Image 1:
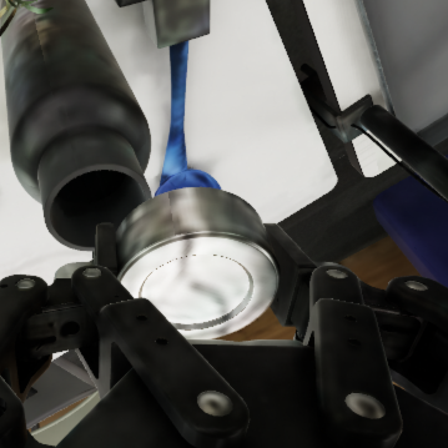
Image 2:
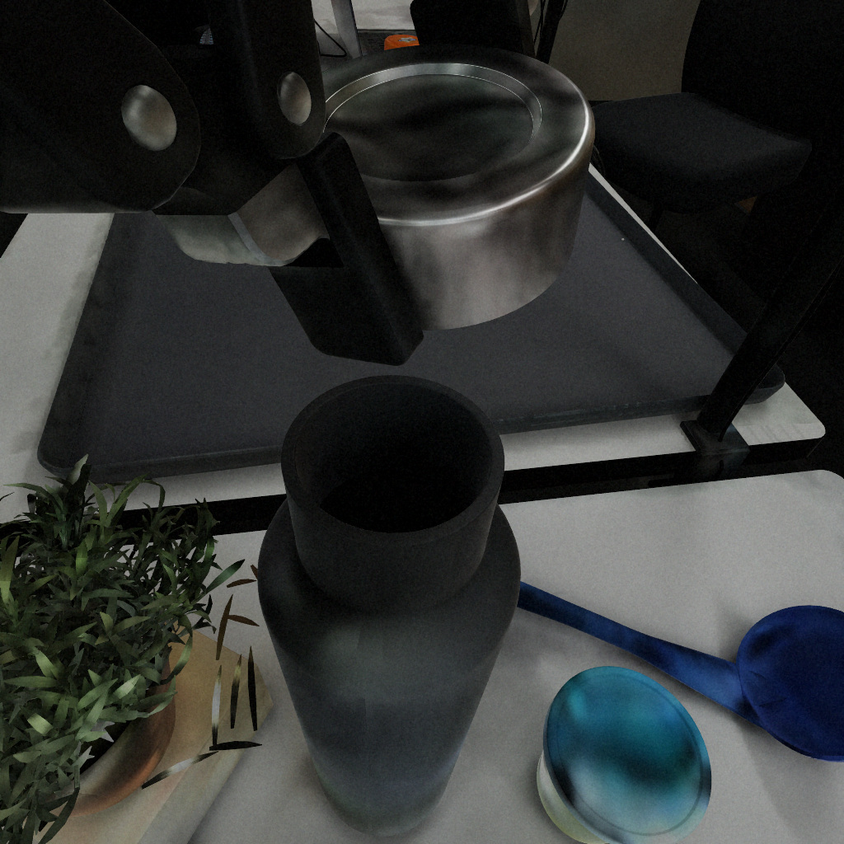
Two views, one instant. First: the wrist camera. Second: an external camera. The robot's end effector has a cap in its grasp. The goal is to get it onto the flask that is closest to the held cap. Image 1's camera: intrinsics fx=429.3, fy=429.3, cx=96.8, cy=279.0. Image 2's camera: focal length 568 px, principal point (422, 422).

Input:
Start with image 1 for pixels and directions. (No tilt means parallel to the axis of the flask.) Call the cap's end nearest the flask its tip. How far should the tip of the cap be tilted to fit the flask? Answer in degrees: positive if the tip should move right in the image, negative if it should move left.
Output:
-10°

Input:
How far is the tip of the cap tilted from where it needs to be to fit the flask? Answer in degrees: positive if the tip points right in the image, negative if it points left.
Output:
+10°

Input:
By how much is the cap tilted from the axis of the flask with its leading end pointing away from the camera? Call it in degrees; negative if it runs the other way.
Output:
5

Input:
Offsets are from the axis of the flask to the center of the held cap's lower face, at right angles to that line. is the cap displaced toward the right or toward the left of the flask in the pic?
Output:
toward the right

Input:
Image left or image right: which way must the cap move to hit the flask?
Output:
Image left
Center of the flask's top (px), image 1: (98, 211)
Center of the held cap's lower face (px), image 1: (186, 249)
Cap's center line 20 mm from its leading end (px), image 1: (194, 288)
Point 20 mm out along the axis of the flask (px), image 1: (107, 242)
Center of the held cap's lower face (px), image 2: (432, 231)
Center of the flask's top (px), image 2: (394, 448)
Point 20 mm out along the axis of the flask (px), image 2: (396, 380)
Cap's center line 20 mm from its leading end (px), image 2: (427, 134)
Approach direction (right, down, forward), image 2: [-0.05, 0.69, 0.72]
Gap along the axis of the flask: 36.6 mm
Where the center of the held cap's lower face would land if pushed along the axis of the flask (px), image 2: (422, 367)
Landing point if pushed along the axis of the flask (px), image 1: (159, 191)

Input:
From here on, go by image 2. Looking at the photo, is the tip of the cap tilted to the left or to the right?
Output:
To the right.

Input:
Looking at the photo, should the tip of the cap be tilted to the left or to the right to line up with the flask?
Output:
To the left.

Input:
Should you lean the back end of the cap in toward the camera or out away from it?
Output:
away

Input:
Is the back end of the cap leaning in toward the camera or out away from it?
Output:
toward
